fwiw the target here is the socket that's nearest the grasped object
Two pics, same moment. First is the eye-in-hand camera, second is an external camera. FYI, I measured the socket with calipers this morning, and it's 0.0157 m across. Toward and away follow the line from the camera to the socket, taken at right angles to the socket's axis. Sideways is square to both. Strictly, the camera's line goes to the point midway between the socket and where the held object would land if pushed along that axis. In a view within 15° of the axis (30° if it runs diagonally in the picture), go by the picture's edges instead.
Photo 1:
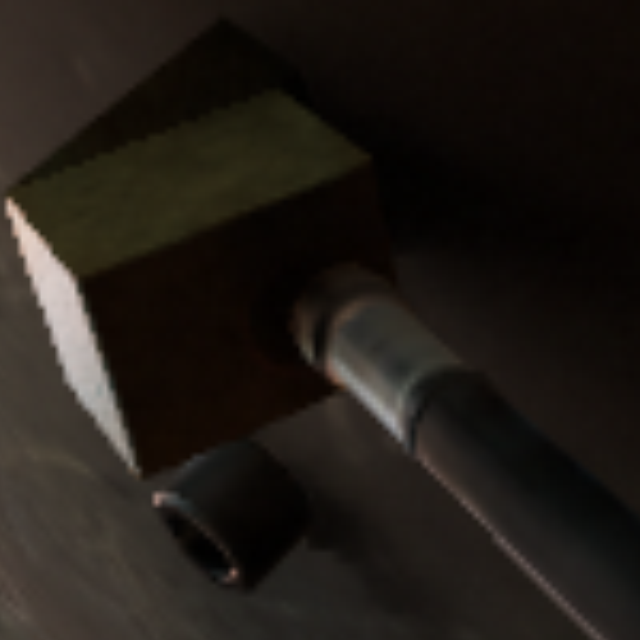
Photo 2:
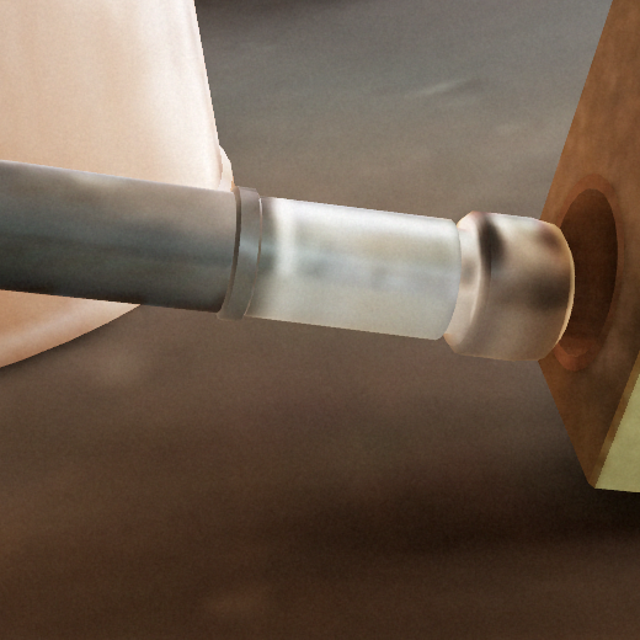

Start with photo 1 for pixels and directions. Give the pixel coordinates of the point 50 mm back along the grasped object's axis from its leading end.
(547, 509)

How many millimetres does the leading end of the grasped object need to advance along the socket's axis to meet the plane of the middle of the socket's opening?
1.8 mm

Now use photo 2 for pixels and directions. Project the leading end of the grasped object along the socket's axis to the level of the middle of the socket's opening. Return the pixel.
(571, 295)

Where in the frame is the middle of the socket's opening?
(581, 271)

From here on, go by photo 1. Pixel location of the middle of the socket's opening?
(308, 310)

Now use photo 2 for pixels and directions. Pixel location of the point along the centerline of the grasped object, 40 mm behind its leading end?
(133, 241)

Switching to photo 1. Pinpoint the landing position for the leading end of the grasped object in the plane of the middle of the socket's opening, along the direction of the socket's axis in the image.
(329, 304)

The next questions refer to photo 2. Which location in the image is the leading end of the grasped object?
(553, 293)

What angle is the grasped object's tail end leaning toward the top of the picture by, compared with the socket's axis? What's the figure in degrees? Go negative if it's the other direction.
0

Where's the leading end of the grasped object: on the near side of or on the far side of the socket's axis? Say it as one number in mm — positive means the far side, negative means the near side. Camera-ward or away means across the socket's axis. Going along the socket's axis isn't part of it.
1.9

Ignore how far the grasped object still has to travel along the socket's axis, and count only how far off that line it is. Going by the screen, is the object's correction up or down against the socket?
The correction is up on the screen.

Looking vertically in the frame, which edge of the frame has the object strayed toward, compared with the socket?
The bottom edge

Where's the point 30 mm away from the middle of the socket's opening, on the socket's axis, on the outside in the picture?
(268, 233)

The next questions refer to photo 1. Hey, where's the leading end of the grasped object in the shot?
(336, 310)
